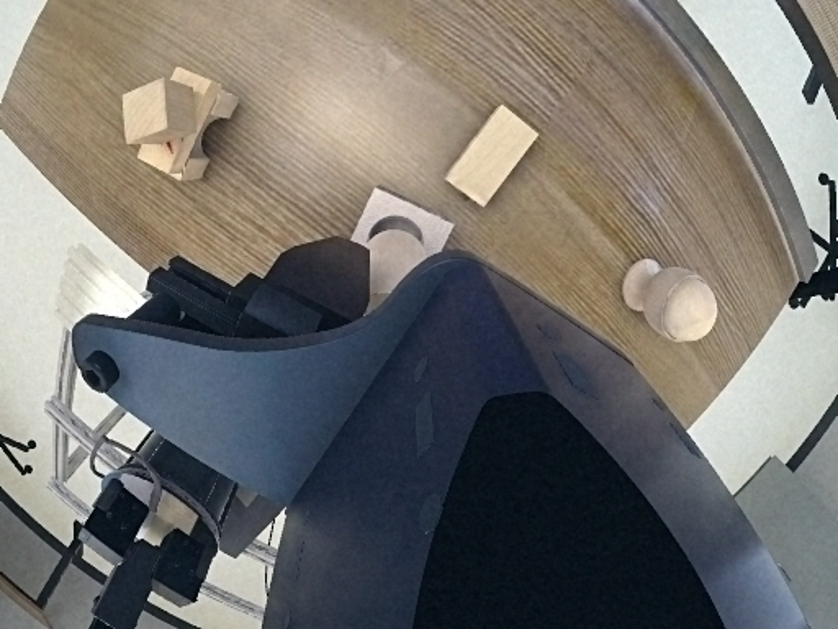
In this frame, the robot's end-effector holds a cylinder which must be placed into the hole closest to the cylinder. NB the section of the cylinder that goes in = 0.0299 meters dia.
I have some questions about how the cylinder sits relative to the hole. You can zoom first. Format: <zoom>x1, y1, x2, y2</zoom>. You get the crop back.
<zoom>320, 140, 490, 310</zoom>
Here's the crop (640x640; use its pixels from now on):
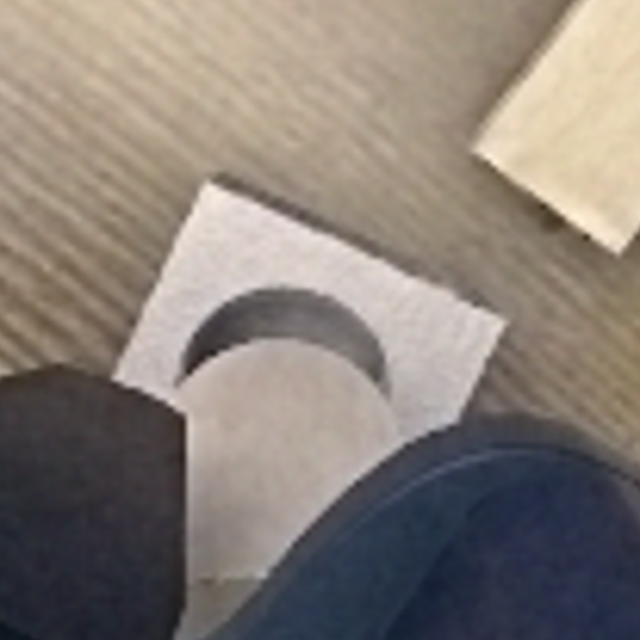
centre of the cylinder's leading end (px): [277, 460]
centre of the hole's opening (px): [283, 391]
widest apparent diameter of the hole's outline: 215 px
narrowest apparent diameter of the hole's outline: 207 px
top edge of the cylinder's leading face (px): [275, 339]
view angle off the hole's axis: 10°
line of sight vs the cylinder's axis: 13°
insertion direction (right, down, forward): [-0.05, -0.36, 0.93]
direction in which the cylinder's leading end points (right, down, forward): [-0.07, -0.36, 0.93]
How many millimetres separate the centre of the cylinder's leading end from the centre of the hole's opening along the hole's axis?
Unclear when looking along the axis: probably 25 to 47 mm. A look from the side would settle it.
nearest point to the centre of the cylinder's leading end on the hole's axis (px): [279, 439]
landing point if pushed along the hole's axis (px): [281, 409]
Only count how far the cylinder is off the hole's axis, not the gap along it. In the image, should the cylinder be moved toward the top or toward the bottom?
Top
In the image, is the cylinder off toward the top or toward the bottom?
Bottom
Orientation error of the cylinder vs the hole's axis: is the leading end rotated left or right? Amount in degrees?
left, 1°
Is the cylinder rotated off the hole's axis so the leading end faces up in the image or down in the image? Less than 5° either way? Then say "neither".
neither
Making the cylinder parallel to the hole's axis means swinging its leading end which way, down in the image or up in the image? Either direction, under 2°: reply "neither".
neither
